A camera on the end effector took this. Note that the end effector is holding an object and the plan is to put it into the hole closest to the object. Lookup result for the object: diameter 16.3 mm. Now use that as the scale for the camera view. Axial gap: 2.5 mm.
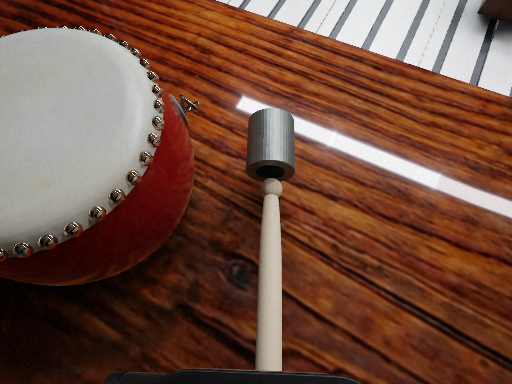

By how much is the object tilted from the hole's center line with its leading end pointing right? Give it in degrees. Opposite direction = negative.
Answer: 0
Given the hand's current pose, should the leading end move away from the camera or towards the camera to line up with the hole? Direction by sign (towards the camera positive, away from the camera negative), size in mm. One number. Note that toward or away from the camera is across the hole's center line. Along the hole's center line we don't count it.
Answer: 6.9
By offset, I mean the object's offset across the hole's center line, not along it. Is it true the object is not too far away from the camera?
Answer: No
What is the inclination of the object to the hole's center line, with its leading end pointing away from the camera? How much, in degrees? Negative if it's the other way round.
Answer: 5
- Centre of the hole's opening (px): [270, 172]
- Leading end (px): [271, 179]
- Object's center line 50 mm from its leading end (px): [270, 244]
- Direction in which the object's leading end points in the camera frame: [0.04, -0.88, 0.47]
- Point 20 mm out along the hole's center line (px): [269, 197]
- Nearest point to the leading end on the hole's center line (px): [270, 175]
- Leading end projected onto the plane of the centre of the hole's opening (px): [271, 176]
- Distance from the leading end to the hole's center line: 7.0 mm
